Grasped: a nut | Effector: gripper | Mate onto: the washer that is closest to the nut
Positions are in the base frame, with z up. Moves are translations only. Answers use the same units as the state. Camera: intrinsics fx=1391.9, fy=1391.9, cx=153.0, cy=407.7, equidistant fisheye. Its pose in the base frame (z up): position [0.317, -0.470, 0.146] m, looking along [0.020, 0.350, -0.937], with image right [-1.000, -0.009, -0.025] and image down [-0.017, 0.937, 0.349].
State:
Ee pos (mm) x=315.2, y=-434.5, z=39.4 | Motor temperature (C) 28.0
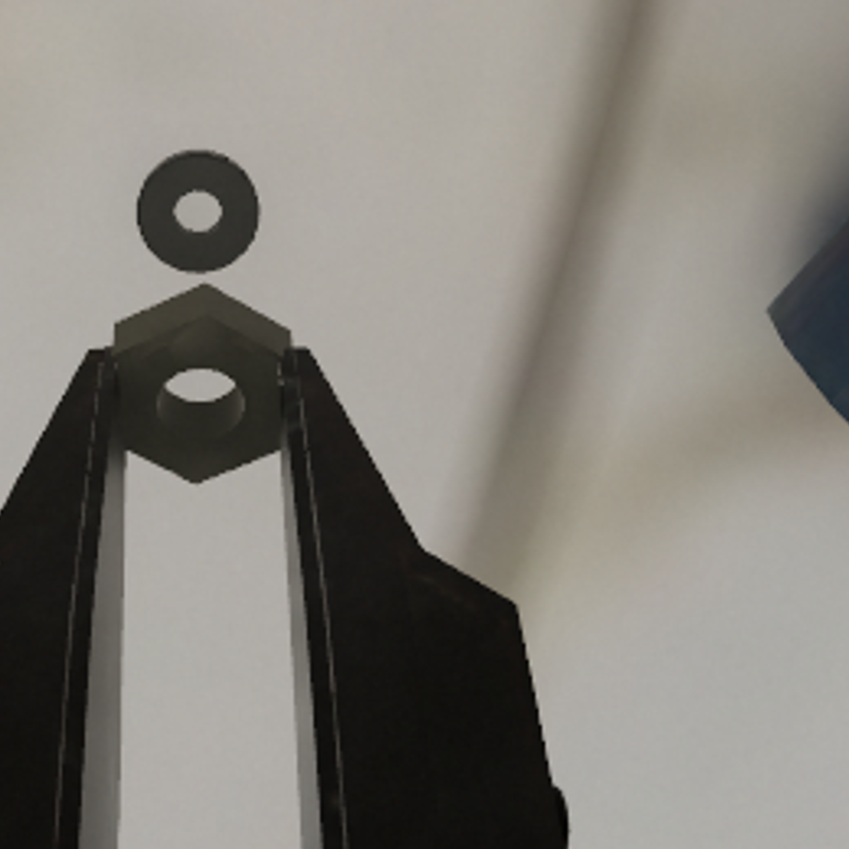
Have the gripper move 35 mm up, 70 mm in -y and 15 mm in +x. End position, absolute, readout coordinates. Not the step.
x=330.2, y=-504.5, z=74.4
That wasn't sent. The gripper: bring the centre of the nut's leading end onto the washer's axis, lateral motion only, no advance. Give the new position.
x=315.3, y=-439.0, z=39.4
